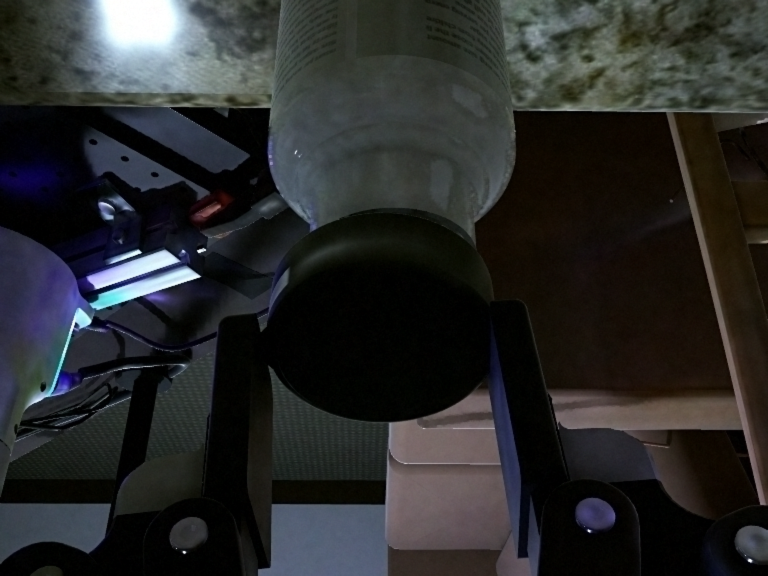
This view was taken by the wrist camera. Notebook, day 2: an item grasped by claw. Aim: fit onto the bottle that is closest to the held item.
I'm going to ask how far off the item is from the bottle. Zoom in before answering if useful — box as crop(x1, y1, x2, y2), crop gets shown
crop(200, 150, 540, 490)
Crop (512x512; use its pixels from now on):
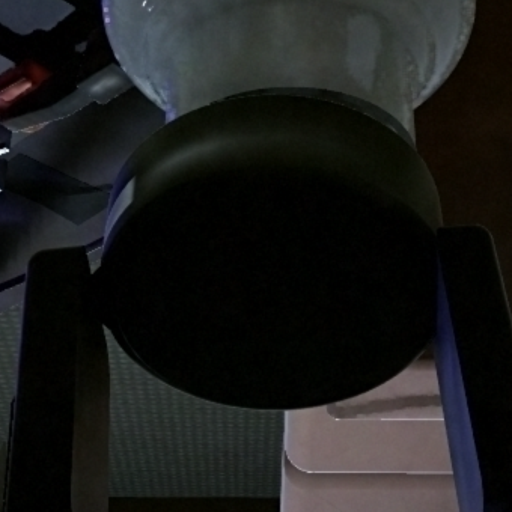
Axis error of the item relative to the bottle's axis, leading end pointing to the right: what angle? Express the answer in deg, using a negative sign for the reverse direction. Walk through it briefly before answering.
Leading end at [274, 222]
10 mm back along its center line: [274, 282]
If it were straight, that would be at [274, 295]
The difference has a component of 0.8 px to the right
At about 8.59 px/mm, that's 0.8 / 8.59 = 0.1 mm
Its rear end leans asin(0.1 / 10) = 1° that way, so its leading end points to the left
Final answer: -1
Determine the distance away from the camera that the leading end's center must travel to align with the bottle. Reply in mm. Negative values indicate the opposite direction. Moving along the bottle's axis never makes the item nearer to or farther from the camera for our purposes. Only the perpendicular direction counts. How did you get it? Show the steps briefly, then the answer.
Leading end at [274, 222], bottle at [289, 164]
Gap along the axis ≈ 8.4 mm
Pushed straight on, it lands at [274, 165]
Its miss has a component of 0.3 px further from the camera
Scale that way ≈ 4.51 px/mm
Offset = 0.3 / 4.51 = 0.1 mm
Final answer: -0.1
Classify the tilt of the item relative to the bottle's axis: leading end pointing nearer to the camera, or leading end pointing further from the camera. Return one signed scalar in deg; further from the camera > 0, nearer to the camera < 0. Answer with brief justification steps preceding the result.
Leading end at [274, 222]
10 mm back along its center line: [274, 282]
If it were straight, that would be at [274, 295]
The difference has a component of 10.2 px nearer to the camera
At about 4.12 px/mm, that's 10.2 / 4.12 = 2.5 mm
Its rear end leans asin(2.5 / 10) = 14° that way, so its leading end points further from the camera
Final answer: 14
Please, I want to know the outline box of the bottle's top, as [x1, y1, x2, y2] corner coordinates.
[164, 86, 416, 230]
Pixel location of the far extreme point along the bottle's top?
[289, 230]
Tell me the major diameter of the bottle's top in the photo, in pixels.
252 px
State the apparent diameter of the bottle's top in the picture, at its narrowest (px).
142 px
